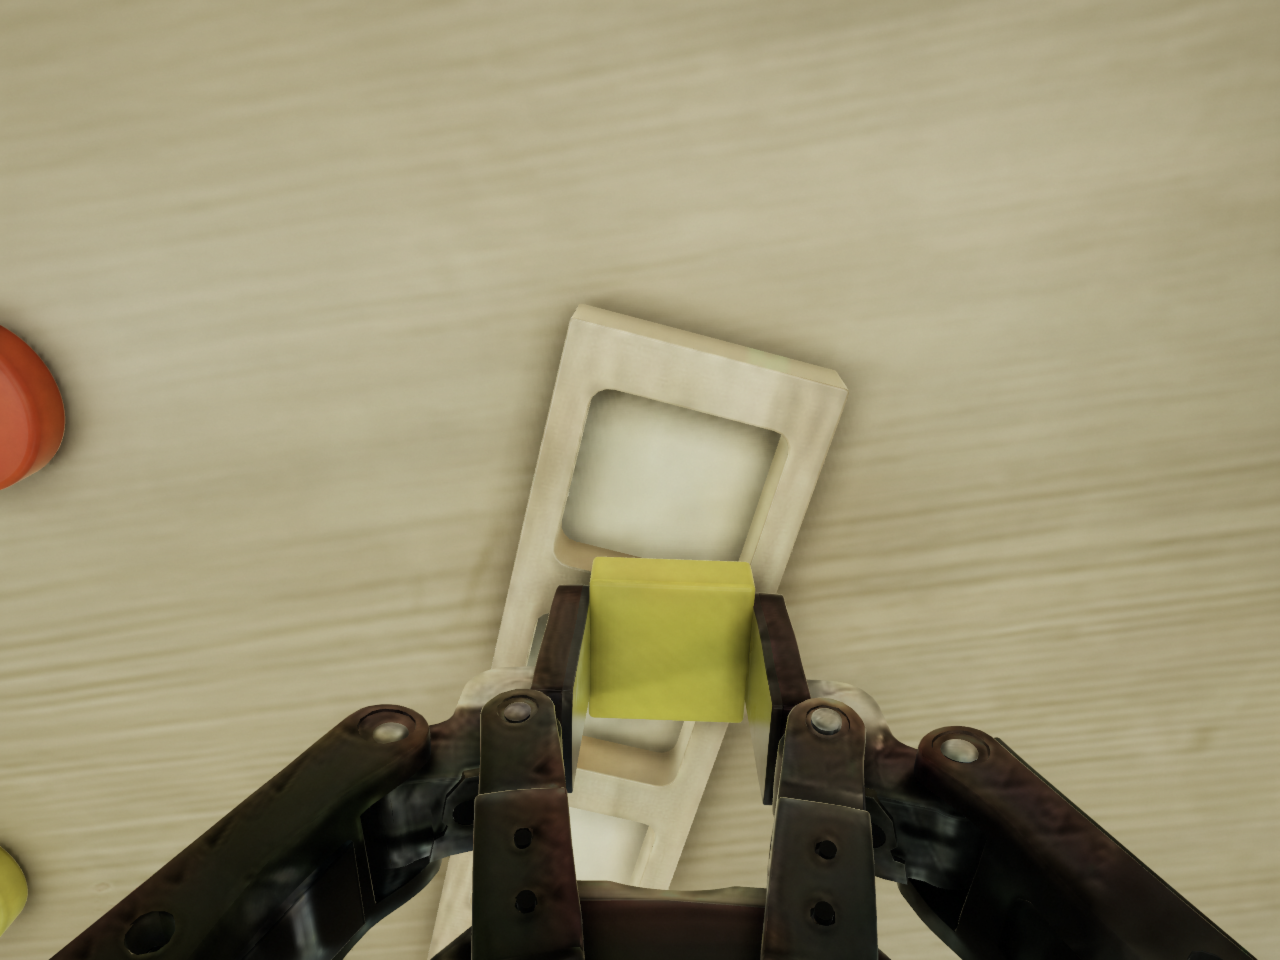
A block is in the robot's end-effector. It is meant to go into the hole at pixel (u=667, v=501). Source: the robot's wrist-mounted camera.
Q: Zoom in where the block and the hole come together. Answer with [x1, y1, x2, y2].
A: [310, 210, 930, 830]
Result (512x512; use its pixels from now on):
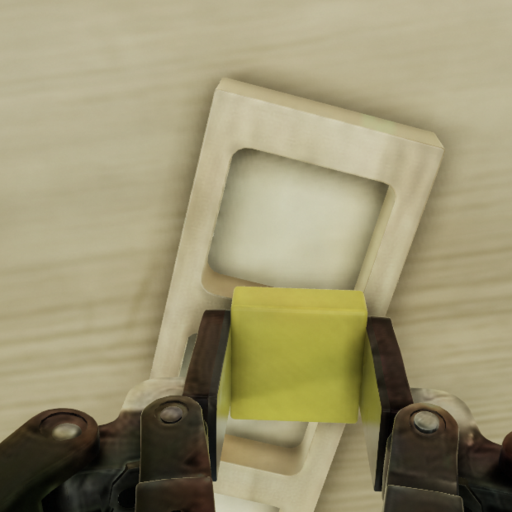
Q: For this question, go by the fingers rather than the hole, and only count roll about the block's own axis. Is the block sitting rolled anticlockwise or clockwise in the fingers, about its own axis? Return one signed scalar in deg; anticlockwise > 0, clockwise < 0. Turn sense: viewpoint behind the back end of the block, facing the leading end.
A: -0.5
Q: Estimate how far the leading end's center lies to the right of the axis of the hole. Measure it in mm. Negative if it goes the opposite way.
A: 0.4
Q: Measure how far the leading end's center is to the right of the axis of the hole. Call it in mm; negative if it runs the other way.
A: 0.4
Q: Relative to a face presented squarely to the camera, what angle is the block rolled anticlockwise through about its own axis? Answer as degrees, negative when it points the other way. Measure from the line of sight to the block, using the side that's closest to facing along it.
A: -3.5
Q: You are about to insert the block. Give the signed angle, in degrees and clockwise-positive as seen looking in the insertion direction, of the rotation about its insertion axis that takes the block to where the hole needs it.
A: +12.8°
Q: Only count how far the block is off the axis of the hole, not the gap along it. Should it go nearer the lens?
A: Yes
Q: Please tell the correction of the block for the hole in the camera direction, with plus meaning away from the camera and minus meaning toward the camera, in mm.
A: -26.7 mm
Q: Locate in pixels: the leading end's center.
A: [296, 343]
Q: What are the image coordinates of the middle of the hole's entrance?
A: [295, 240]
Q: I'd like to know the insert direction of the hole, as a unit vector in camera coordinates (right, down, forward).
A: [0.03, -0.38, 0.92]
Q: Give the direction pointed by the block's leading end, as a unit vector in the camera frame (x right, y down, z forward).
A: [0.02, -0.38, 0.92]
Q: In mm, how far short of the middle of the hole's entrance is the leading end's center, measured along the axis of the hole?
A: 3.2 mm
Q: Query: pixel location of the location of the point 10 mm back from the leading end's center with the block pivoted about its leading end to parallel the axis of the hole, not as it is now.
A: [295, 365]
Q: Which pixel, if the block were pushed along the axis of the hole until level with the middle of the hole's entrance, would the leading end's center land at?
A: [296, 336]
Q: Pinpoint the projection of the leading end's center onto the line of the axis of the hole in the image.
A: [295, 246]
